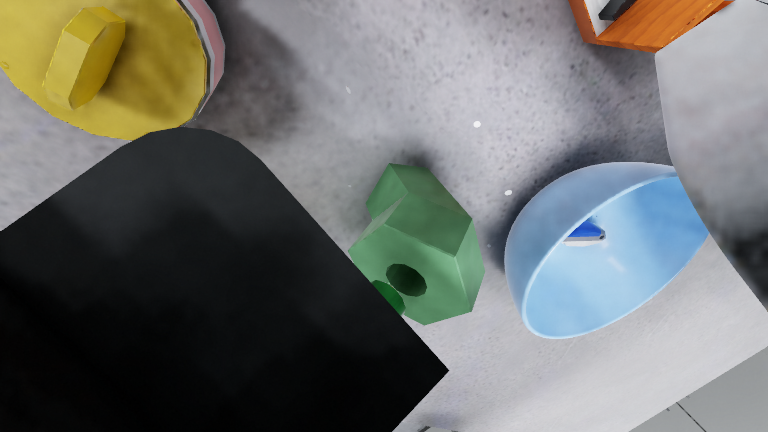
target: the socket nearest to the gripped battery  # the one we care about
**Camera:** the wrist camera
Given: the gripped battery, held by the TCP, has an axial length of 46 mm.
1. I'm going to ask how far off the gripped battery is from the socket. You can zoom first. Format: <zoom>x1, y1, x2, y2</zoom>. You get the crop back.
<zoom>290, 190, 460, 360</zoom>
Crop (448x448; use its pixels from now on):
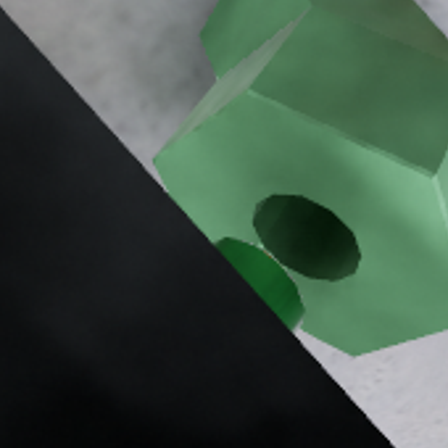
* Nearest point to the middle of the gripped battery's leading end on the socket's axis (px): (256, 323)
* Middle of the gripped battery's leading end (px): (260, 278)
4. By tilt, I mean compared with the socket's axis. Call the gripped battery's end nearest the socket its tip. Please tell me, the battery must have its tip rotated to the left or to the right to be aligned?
To the left.
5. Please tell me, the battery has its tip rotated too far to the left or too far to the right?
Too far to the right.
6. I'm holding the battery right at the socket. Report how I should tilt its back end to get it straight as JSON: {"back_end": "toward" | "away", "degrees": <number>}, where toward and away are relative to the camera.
{"back_end": "toward", "degrees": 5}
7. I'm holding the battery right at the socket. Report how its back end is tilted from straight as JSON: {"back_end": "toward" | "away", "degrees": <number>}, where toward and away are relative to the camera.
{"back_end": "away", "degrees": 5}
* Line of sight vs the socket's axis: 53°
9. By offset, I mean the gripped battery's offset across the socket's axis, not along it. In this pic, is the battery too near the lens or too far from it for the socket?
Too near
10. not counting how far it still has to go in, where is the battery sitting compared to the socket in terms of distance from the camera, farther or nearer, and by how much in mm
nearer, 11.2 mm
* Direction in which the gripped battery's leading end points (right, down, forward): [0.60, -0.53, 0.60]
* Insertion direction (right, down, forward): [0.45, -0.56, 0.69]
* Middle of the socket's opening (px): (305, 238)
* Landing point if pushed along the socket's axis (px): (311, 192)
